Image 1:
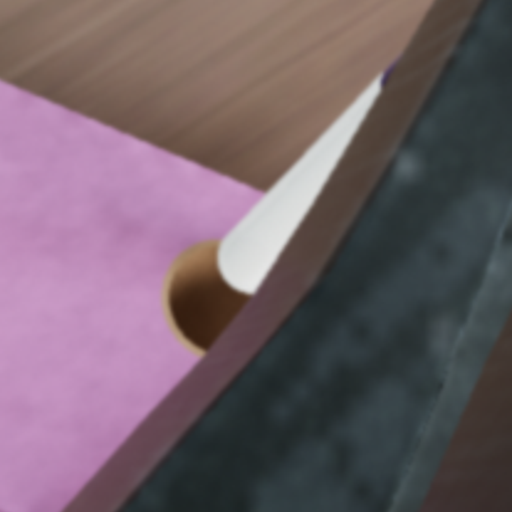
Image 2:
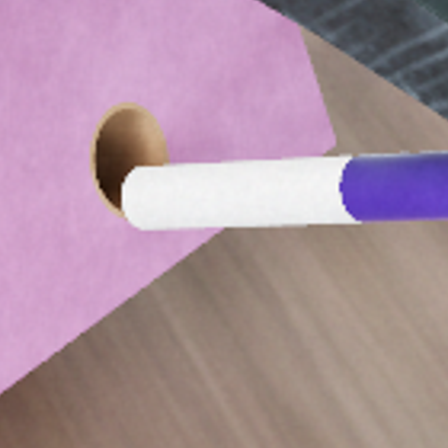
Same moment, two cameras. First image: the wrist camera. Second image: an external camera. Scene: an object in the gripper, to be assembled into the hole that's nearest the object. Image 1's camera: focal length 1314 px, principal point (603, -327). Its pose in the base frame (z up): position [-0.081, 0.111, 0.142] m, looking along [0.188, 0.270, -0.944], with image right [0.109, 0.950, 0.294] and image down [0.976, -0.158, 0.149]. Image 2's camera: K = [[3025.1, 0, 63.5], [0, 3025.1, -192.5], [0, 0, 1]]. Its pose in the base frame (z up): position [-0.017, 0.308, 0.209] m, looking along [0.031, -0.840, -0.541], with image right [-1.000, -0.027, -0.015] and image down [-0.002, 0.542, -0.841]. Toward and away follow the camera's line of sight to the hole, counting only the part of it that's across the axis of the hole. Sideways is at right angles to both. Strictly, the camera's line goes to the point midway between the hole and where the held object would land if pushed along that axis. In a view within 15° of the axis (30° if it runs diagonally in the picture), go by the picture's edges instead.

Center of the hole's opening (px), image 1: (224, 299)
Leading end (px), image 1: (248, 260)
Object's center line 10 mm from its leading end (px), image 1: (307, 200)
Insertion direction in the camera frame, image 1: [-0.52, 0.73, 0.44]
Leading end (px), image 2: (144, 198)
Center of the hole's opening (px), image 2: (129, 160)
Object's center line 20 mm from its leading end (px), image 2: (309, 191)
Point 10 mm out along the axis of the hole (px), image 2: (216, 155)
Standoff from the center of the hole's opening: 1.0 mm
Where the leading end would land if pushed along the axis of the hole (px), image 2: (136, 198)
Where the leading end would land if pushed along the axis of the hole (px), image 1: (243, 266)

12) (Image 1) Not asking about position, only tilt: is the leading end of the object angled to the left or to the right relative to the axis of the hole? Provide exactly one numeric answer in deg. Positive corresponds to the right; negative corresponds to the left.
-5.1

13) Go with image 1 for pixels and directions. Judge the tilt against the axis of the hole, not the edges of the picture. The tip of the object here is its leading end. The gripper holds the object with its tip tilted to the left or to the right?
The tip is tilted to the left.

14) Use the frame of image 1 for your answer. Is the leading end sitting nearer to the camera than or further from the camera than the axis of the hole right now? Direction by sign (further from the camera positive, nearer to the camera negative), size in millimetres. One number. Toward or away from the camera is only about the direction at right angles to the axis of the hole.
3.3

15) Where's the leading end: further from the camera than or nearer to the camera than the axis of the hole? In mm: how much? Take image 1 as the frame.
3.3 mm further

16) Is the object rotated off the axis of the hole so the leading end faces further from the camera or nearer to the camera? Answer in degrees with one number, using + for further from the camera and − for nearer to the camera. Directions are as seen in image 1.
0.4

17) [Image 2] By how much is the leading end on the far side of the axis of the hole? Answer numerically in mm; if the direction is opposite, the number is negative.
0.6

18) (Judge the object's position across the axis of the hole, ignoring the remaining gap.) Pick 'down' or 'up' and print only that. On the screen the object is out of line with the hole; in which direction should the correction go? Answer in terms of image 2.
up
